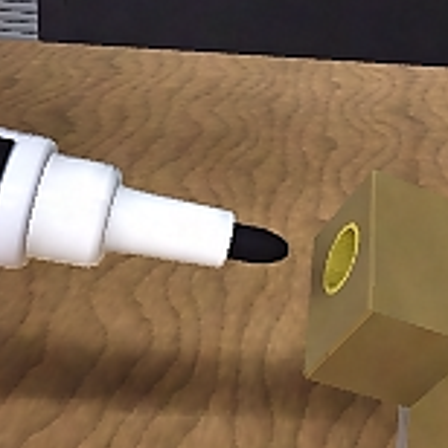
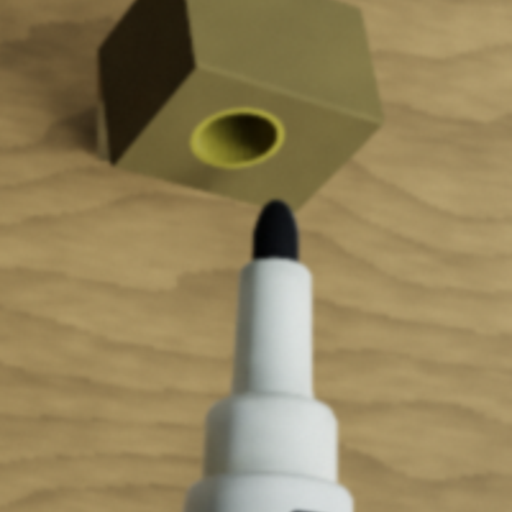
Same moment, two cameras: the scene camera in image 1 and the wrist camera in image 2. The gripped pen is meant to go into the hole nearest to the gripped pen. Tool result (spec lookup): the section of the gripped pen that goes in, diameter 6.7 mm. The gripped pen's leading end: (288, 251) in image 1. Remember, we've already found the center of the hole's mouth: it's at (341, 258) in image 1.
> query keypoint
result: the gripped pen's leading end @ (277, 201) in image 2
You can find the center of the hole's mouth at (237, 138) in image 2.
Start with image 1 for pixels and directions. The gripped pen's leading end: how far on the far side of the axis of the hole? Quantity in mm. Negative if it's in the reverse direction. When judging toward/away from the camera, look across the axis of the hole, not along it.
-2
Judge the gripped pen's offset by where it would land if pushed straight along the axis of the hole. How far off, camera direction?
2 mm too close to the camera.
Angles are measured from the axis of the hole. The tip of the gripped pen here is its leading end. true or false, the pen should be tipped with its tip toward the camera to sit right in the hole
false
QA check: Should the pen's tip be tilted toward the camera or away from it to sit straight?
The tip should be tilted 12° away from the camera.
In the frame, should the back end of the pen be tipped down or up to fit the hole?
up
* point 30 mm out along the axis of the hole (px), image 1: (96, 175)
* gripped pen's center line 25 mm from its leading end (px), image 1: (64, 208)
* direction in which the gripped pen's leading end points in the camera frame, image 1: [0.95, 0.22, 0.23]
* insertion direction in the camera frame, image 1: [0.84, 0.36, 0.40]
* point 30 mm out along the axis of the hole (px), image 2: (281, 419)
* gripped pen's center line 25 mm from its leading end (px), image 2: (269, 464)
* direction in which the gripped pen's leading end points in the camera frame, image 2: [0.02, -0.94, 0.34]
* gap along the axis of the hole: 7 mm
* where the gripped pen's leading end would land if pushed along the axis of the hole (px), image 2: (266, 138)
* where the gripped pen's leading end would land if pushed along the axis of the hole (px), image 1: (344, 270)
